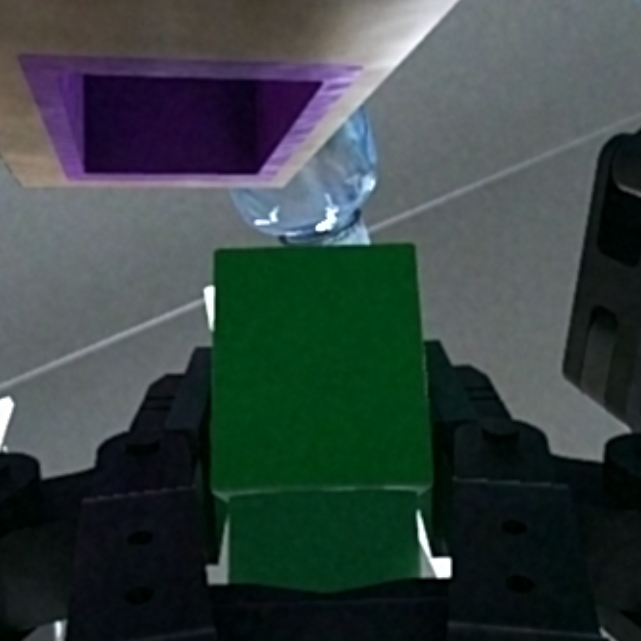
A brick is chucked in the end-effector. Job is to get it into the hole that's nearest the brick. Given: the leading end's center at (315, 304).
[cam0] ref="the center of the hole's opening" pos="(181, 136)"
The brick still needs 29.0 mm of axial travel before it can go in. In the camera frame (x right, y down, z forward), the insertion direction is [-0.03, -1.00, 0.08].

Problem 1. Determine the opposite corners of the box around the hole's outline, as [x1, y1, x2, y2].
[54, 73, 325, 175]
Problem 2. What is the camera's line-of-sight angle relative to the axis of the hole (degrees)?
76°
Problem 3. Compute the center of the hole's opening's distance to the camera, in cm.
15.0 cm
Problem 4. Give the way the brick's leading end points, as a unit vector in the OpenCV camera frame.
[-0.03, -0.94, 0.33]
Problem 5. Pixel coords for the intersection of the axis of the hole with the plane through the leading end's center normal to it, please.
(184, 305)
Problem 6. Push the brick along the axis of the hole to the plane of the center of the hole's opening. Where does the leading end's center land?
(310, 149)
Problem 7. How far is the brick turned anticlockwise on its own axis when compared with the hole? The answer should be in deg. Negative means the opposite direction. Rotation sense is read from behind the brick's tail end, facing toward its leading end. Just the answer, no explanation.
12
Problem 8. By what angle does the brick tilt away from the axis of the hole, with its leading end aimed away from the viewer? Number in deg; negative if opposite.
15
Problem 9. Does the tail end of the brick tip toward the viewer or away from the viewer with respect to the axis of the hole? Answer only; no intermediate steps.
toward
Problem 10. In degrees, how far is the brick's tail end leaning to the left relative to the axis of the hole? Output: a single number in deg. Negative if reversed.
1
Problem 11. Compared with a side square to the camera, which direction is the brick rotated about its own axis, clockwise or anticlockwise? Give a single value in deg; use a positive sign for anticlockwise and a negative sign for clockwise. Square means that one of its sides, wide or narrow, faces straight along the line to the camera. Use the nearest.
0
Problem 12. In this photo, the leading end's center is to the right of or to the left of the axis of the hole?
right
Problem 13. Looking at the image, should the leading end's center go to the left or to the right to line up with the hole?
left
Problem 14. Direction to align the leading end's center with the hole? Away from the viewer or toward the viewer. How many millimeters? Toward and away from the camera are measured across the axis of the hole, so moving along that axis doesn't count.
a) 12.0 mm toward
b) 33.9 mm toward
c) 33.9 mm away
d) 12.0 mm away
a
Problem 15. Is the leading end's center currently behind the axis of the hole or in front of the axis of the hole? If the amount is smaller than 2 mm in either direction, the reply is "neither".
behind
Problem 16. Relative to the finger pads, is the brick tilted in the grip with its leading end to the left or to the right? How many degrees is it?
0°
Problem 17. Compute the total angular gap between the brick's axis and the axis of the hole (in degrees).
15°
